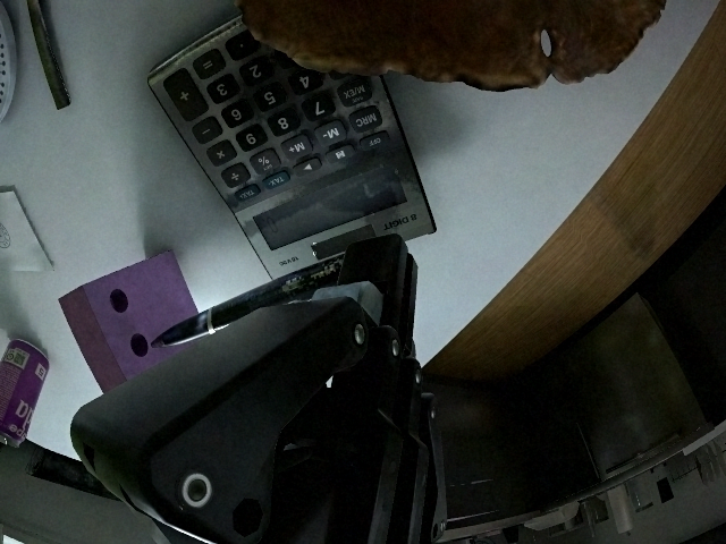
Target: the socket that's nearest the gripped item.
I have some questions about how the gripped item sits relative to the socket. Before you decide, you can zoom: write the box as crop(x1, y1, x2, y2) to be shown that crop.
crop(90, 270, 210, 390)
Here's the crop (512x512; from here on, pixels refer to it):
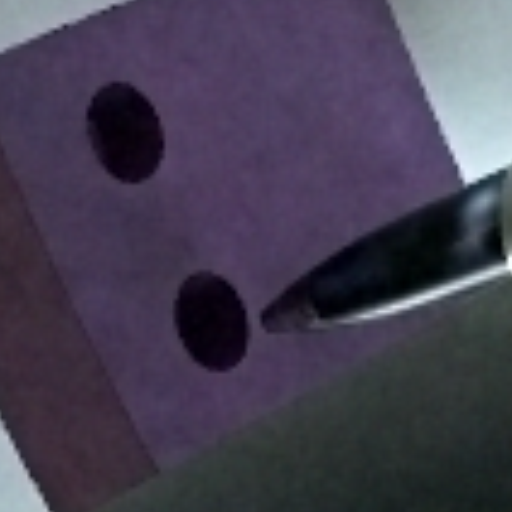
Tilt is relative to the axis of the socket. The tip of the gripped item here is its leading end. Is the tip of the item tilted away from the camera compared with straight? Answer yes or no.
yes
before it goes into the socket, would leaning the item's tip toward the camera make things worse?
no
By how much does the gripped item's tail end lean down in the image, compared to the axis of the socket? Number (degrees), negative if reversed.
-3
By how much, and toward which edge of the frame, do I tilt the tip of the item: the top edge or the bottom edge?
3° toward the top edge
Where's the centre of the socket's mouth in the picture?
(212,321)
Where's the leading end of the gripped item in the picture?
(269,320)
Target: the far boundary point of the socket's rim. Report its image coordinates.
(246,311)
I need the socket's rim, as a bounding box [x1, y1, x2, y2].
[174, 271, 249, 371]
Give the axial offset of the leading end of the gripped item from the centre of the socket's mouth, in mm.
11.4
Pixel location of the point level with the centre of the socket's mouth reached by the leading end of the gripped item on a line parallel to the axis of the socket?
(215,336)
